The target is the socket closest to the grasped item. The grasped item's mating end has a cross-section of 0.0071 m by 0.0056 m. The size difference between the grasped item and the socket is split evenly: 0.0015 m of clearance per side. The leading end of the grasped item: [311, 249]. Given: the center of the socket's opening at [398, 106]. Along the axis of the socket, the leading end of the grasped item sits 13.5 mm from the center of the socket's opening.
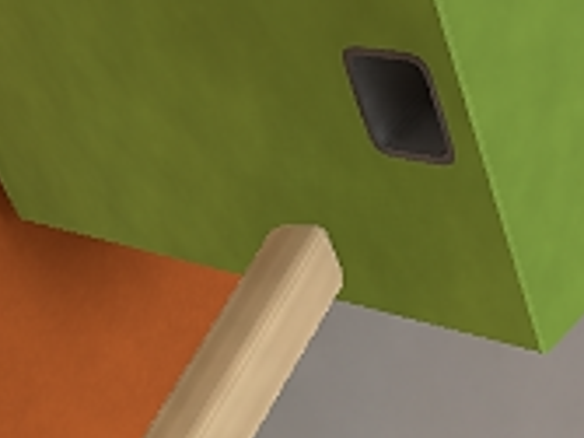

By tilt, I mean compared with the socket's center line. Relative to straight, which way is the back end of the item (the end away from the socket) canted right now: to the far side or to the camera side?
Camera side
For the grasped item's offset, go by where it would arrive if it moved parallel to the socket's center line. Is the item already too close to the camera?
No
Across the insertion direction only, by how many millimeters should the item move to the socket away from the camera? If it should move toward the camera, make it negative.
-4.2 mm
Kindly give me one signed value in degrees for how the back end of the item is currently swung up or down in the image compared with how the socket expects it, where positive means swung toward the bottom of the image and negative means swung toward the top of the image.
+11°
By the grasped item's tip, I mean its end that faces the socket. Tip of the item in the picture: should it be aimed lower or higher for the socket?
lower
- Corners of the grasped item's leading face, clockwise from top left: [271, 219], [326, 218], [351, 279], [297, 279]
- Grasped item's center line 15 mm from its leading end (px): [239, 369]
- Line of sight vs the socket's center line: 55°
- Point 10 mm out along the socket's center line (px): [326, 176]
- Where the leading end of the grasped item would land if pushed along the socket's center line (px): [407, 155]
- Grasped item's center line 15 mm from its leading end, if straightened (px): [200, 358]
